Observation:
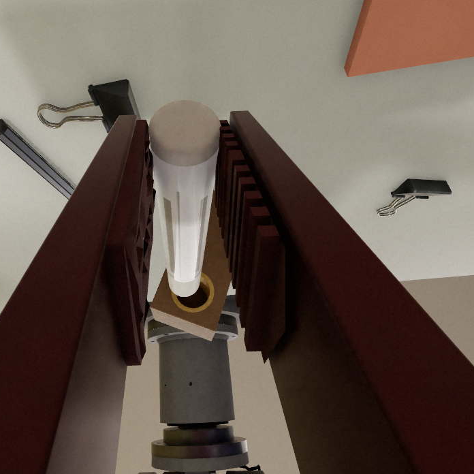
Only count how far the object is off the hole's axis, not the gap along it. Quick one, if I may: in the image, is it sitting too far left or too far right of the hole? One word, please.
left
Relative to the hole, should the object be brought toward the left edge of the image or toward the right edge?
It should be brought toward the right edge.
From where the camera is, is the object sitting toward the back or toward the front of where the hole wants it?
front
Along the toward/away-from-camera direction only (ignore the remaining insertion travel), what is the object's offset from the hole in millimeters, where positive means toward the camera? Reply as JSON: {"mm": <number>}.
{"mm": 3}
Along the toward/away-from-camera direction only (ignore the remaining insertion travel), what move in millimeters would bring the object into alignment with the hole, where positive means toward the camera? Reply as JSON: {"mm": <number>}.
{"mm": -3}
